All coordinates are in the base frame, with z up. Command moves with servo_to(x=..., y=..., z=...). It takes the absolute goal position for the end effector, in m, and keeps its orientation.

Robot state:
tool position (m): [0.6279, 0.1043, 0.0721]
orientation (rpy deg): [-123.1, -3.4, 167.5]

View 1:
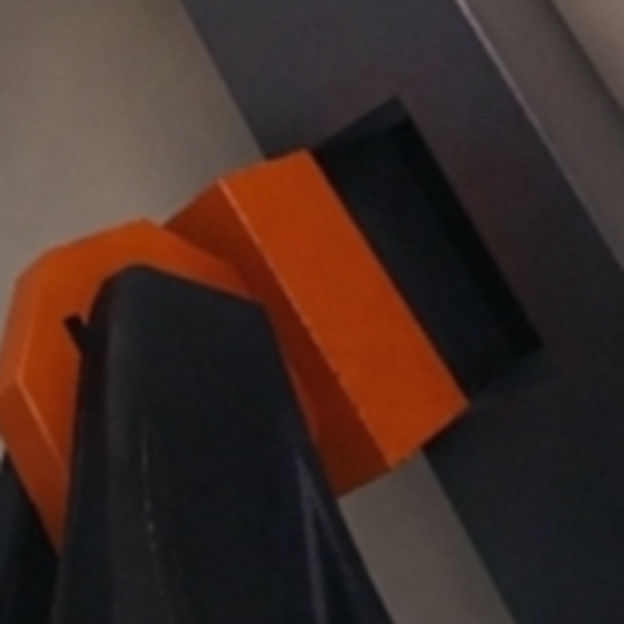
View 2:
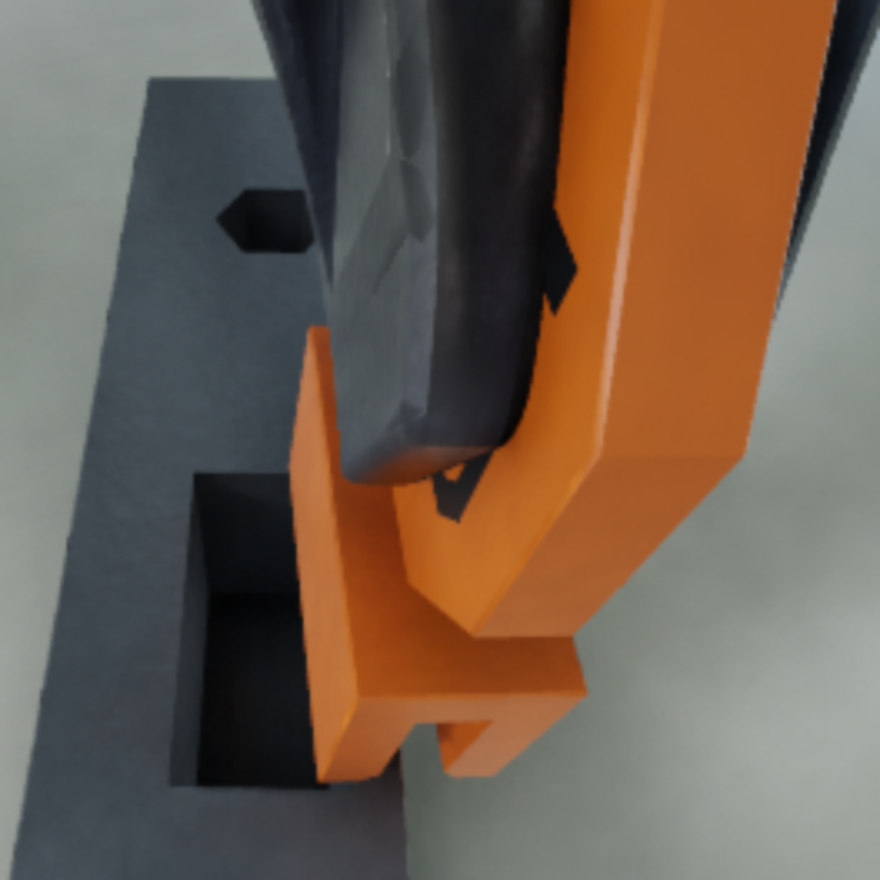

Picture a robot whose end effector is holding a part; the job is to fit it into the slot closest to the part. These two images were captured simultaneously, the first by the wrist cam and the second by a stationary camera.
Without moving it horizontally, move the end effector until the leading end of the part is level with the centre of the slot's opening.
servo_to(x=0.6279, y=0.1043, z=0.0699)
